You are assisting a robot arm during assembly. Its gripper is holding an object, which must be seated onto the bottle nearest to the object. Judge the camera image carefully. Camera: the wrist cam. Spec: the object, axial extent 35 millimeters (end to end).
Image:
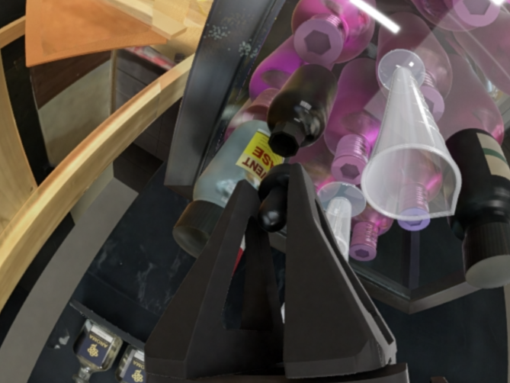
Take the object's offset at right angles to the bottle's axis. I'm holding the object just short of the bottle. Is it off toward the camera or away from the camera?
It's off away from the camera.

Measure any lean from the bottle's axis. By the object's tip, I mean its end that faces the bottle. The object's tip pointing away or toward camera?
away

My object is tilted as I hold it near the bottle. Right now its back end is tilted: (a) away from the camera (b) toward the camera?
b

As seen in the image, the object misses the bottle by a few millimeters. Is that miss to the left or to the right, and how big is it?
To the right, 9.9 mm

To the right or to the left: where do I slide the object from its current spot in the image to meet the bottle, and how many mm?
To the left, 9.9 mm

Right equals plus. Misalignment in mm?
9.9 mm
